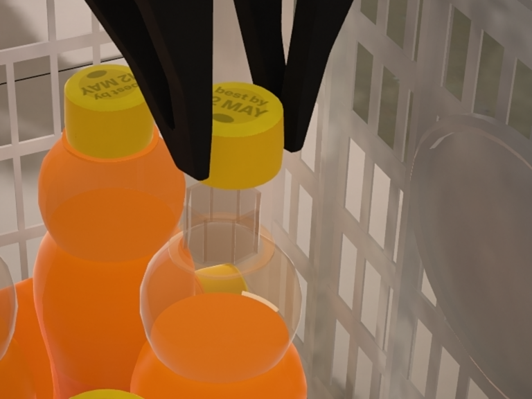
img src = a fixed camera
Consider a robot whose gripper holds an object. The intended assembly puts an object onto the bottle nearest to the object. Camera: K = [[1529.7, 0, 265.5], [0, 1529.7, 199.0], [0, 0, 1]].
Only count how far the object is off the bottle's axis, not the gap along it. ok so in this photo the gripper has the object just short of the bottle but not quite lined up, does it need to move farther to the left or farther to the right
farther to the left

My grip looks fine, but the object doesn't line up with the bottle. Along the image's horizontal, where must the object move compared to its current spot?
To the left of it.

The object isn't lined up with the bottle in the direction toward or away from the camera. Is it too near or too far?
Too far

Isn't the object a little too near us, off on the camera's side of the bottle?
No
